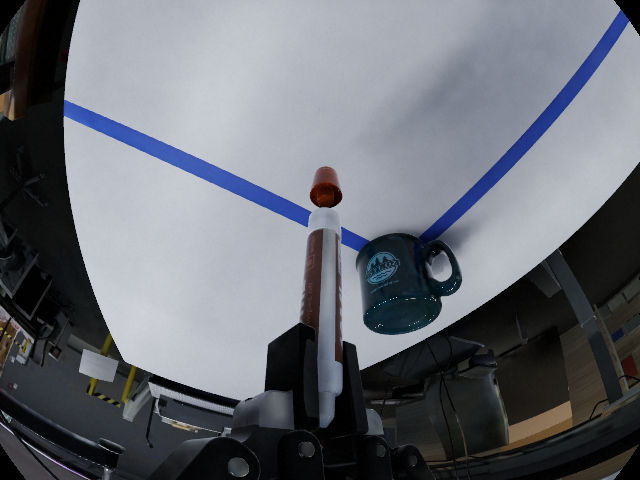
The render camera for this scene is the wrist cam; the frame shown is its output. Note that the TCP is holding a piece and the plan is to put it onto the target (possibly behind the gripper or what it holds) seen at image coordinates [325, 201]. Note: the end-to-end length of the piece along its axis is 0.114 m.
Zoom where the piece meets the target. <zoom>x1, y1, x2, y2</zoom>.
<zoom>290, 180, 390, 280</zoom>
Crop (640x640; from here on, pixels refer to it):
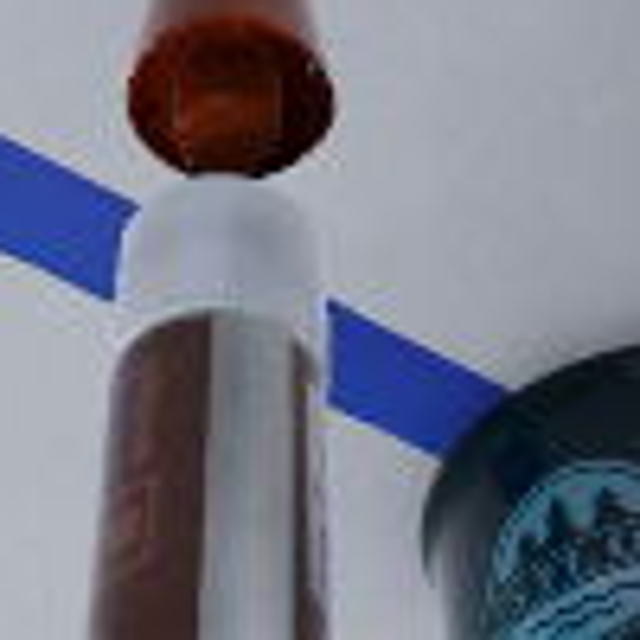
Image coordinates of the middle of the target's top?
[227, 138]
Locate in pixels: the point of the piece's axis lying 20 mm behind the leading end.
[216, 419]
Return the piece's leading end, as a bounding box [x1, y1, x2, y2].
[121, 173, 325, 329]
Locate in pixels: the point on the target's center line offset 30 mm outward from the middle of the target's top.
[222, 377]
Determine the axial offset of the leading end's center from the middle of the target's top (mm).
6
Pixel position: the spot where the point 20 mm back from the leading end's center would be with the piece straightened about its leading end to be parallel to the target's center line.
[219, 417]
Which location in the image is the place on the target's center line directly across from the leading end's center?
[226, 179]
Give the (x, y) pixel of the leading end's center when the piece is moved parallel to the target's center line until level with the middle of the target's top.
[223, 212]
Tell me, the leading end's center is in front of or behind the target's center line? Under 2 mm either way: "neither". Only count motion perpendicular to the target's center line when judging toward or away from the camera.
behind
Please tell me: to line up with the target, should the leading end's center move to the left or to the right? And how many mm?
0 mm
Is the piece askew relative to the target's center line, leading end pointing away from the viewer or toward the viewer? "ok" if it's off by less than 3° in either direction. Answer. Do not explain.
ok
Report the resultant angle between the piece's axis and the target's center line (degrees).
1
